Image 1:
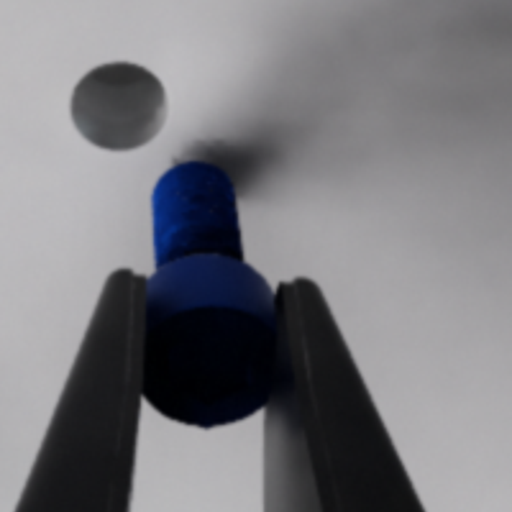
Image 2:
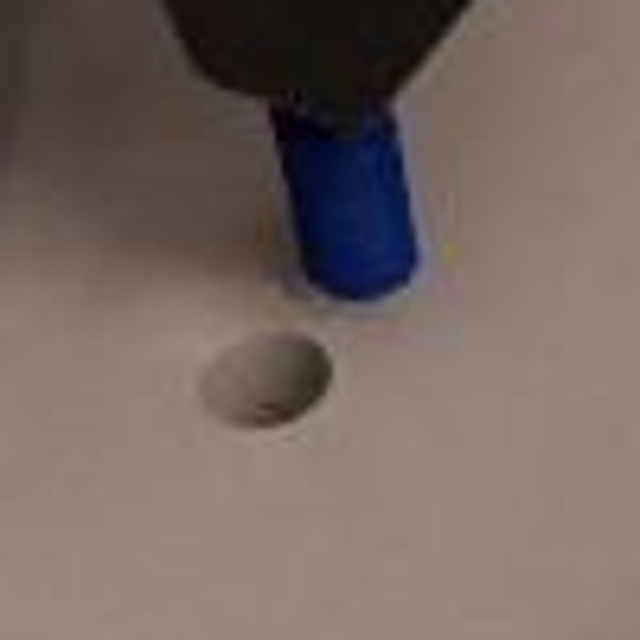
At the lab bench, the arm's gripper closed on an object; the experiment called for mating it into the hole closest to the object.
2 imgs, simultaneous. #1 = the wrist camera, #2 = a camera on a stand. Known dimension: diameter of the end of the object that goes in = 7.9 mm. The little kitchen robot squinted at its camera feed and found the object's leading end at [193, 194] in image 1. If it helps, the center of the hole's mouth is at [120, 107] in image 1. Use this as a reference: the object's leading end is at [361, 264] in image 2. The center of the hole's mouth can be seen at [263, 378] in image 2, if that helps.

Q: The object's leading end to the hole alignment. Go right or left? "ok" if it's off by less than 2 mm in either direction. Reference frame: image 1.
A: left
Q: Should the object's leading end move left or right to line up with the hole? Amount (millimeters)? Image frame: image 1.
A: left, 6 mm
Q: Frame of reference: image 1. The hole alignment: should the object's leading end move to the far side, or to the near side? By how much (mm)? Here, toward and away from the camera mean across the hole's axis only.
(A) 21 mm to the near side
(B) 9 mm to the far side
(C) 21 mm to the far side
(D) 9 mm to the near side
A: D
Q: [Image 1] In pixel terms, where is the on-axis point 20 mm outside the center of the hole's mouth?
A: [121, 216]
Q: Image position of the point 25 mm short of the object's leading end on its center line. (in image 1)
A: [207, 348]
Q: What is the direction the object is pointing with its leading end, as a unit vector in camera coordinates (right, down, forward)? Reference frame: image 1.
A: [-0.02, -0.54, 0.84]
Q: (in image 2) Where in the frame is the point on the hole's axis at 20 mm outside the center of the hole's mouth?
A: [206, 159]
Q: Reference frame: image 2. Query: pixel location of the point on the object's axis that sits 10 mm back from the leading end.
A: [340, 157]
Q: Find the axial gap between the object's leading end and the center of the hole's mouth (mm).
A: 2 mm
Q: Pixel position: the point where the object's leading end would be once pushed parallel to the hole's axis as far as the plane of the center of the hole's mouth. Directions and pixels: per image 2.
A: [365, 281]
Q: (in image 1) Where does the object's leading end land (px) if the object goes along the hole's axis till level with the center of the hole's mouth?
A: [192, 186]
